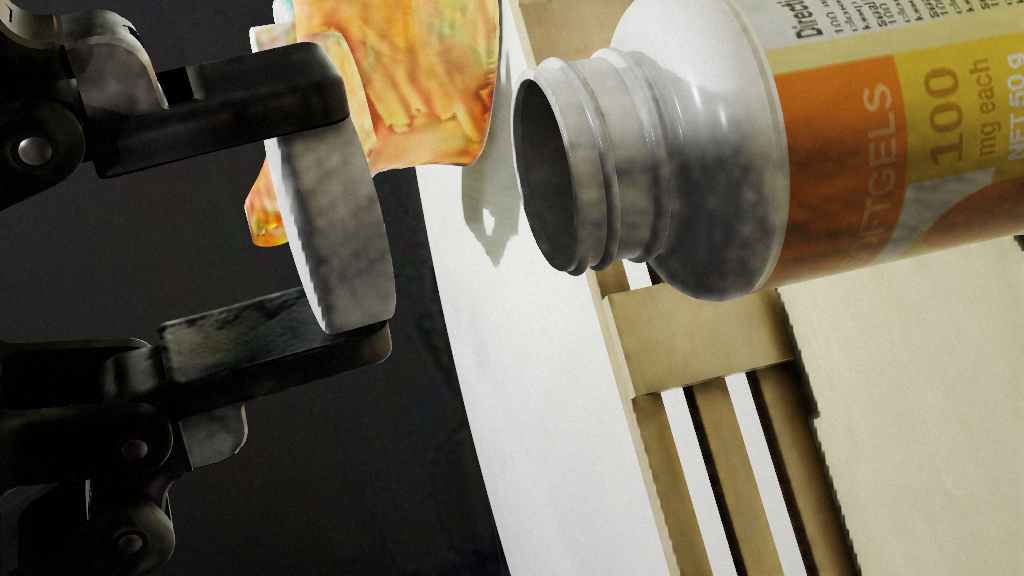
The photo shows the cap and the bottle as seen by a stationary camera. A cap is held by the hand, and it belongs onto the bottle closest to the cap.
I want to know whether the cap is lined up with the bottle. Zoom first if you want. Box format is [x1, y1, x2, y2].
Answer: [220, 0, 630, 410]
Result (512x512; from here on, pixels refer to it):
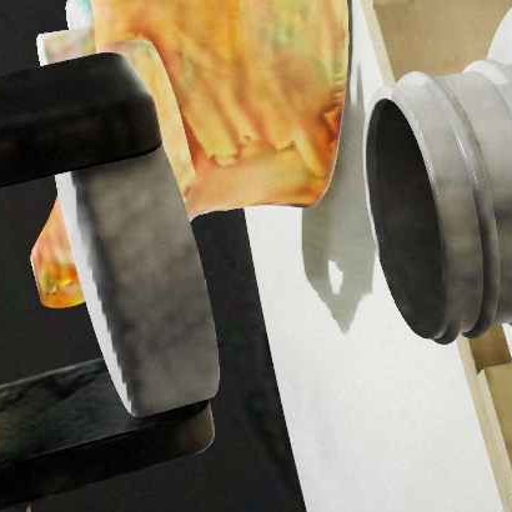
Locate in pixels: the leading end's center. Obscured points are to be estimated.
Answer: (171, 252)
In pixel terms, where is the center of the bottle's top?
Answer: (401, 214)
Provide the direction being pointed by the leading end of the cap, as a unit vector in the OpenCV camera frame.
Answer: [0.93, -0.27, 0.26]
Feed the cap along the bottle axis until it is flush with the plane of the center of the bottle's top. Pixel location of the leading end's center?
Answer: (392, 210)
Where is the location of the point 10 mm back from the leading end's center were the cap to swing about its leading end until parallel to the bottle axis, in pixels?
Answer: (98, 266)
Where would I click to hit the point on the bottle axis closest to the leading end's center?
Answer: (176, 257)
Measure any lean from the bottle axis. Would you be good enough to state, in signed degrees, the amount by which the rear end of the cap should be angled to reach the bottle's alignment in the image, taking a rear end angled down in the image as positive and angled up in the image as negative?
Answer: -4°
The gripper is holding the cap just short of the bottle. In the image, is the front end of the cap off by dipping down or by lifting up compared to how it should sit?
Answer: up
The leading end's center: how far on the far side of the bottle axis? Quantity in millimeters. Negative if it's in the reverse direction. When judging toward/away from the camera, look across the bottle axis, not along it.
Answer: +4.2
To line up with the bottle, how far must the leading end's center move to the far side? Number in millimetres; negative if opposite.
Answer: -4.2
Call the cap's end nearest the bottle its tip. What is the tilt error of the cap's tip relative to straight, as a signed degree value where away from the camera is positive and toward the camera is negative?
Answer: +2°
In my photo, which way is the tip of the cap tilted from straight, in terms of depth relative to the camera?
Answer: Away from the camera
